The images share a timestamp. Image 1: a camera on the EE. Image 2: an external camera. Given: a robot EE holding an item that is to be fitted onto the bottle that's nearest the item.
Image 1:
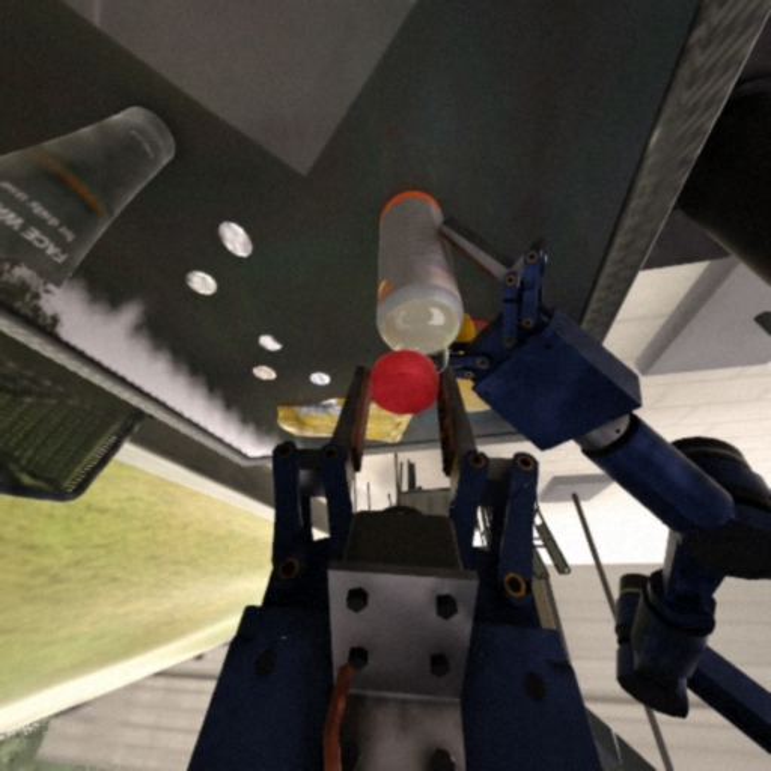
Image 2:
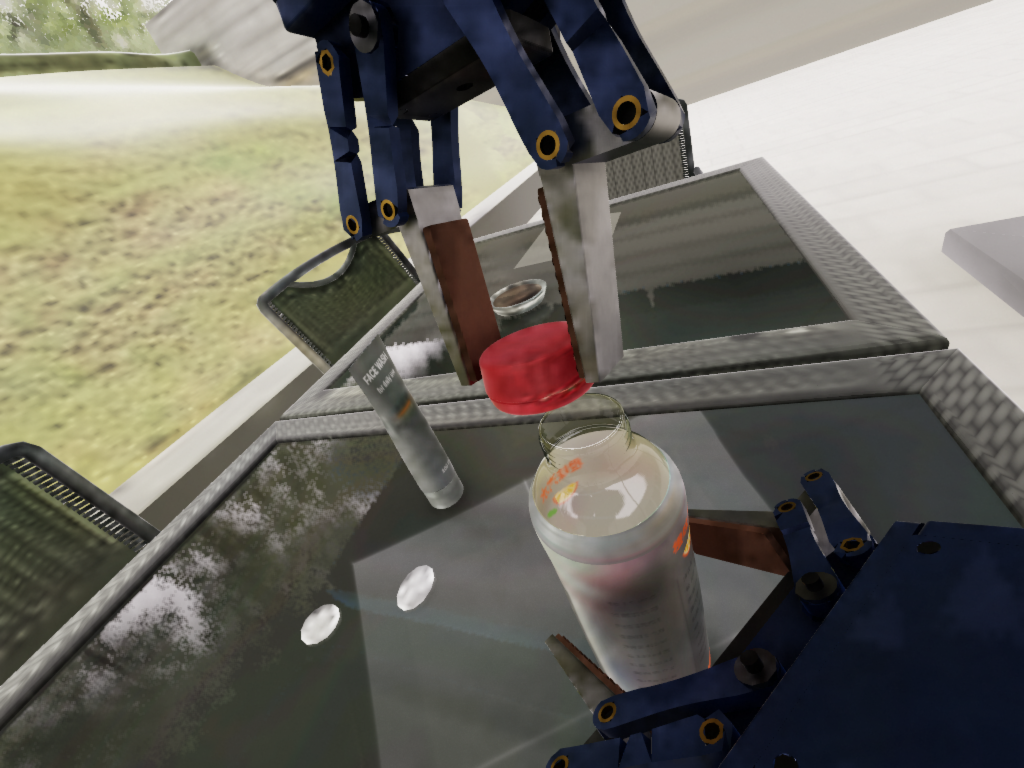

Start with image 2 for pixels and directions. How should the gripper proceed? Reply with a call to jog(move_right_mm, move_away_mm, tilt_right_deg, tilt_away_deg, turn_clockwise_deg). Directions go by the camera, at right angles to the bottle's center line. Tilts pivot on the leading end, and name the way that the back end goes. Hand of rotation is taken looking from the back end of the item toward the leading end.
jog(8.0, -9.9, -2, -8, 0)
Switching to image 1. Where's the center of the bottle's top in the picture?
(423, 363)
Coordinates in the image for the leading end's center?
(404, 372)
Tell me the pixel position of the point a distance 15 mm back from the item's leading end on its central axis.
(403, 391)
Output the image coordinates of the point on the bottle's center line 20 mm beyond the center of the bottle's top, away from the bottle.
(425, 389)
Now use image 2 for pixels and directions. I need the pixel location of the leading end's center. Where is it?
(544, 388)
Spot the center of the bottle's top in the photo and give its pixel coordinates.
(579, 419)
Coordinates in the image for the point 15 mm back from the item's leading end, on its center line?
(532, 349)
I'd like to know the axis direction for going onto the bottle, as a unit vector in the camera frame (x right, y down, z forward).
[0.32, 0.80, 0.51]
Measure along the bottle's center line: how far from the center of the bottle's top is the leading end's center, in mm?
10 mm
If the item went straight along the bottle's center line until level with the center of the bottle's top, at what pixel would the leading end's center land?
(552, 410)
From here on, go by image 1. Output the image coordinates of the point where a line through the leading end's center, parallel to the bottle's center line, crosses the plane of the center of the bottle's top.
(403, 359)
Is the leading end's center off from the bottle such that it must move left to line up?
no
